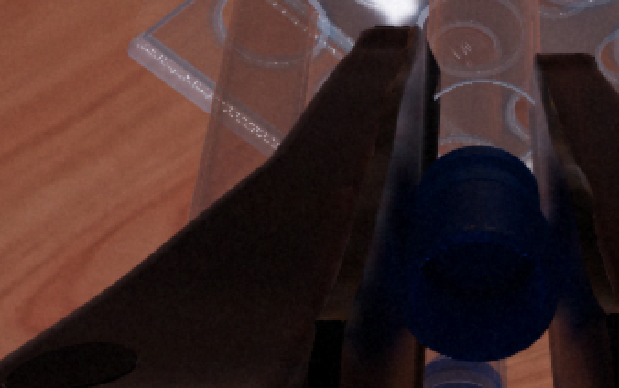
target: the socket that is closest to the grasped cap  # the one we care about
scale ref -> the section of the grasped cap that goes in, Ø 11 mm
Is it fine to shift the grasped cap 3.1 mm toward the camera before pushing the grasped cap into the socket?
Not yet. That move goes the wrong way. Swing the grasped cap's rear end 14.5 deg away from the camera, pivoting on its leading end. Move the grasped cap 3.1 mm away from the camera. Then guide it straight in.
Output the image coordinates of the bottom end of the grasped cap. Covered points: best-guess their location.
(478, 189)
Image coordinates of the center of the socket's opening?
(482, 126)
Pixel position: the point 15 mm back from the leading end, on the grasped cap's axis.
(478, 286)
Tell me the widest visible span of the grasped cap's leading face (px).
121 px
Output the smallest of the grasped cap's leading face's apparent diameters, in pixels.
103 px
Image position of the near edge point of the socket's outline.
(483, 82)
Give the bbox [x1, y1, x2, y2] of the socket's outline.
[424, 83, 540, 167]
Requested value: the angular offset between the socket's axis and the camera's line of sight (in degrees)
43.7 deg
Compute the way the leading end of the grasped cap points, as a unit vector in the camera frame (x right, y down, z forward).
[-0.03, -0.43, 0.90]
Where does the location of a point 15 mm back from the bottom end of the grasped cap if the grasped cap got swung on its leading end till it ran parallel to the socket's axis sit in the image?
(475, 320)
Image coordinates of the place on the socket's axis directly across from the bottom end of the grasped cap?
(480, 213)
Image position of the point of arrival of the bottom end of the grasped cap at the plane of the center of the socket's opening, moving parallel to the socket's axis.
(480, 102)
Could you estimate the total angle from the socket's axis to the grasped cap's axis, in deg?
14.5 deg
